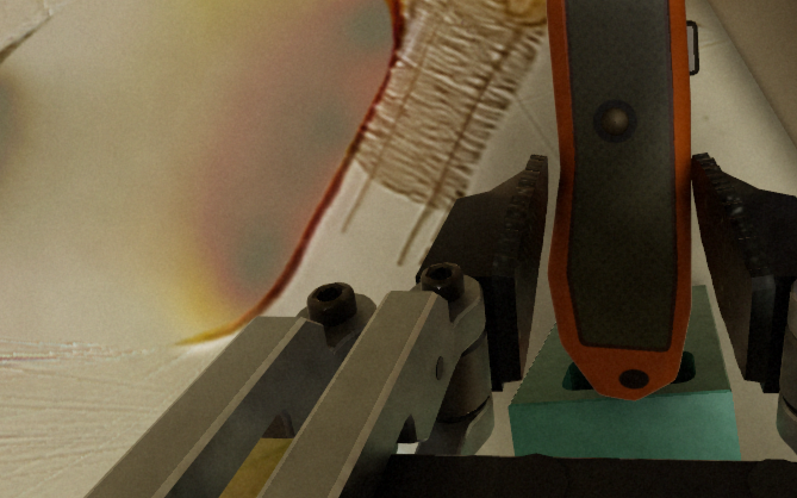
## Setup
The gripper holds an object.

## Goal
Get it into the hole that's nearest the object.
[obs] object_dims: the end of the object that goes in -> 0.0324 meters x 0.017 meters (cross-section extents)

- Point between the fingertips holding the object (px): [618, 175]
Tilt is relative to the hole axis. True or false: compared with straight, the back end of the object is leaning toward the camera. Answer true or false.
true
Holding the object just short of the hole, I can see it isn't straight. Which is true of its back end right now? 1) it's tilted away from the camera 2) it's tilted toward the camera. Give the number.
2
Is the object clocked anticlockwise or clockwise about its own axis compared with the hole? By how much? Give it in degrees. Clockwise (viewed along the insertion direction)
Anticlockwise, 1 degree
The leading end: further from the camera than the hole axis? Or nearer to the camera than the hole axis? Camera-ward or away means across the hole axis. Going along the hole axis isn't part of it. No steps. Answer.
Nearer
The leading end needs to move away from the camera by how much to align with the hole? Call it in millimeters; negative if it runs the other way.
19.5
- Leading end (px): [626, 386]
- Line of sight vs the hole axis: 68 degrees
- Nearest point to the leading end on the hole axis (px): [627, 355]
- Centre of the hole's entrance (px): [629, 369]
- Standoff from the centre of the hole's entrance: 4.0 mm
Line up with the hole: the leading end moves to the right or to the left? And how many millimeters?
Right, 1.3 mm
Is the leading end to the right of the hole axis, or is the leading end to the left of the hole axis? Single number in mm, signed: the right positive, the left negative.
-1.3
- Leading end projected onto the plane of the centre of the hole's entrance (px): [628, 401]
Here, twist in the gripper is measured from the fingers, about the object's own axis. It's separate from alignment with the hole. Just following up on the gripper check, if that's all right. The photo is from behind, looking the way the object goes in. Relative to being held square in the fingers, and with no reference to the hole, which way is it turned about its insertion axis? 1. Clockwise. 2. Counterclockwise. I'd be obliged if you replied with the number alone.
1
